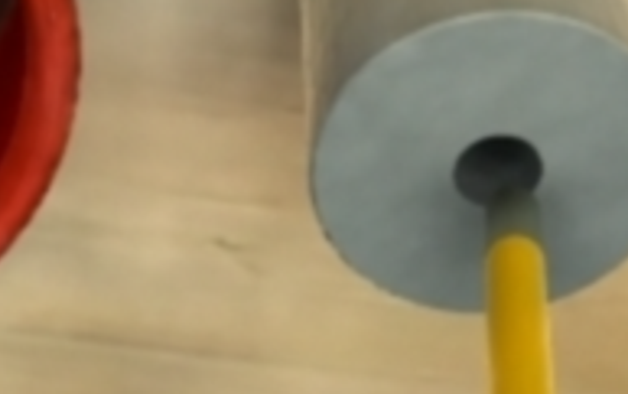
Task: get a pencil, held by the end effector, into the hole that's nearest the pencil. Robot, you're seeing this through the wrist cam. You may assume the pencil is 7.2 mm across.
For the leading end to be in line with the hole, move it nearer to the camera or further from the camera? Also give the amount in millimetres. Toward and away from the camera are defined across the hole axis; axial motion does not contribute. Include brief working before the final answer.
Leading end at [512, 203], hole at [498, 171]
Gap along the axis ≈ 2.0 mm
Pushed straight in, it lands at [510, 193]
Its miss has a component of 24.0 px further from the camera
Scale that way ≈ 6.04 px/mm
Offset = 24.0 / 6.04 = 4.0 mm
So: 4.0 mm nearer

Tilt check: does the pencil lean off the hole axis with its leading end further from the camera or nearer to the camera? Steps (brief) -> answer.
Leading end at [512, 203]
30 mm back along its center line: [517, 329]
If it were straight, that would be at [546, 369]
The difference has a component of 40.7 px nearer to the camera
At about 6.49 px/mm, that's 40.7 / 6.49 = 6.3 mm
Its back end leans asin(6.3 / 30) = 12° that way, so its leading end points further from the camera
So: further

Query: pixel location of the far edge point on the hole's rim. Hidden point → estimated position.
[505, 206]

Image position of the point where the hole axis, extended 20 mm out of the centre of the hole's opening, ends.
[518, 275]

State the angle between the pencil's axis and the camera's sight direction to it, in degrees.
28

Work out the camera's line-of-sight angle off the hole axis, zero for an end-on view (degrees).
39

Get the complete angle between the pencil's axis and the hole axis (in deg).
13
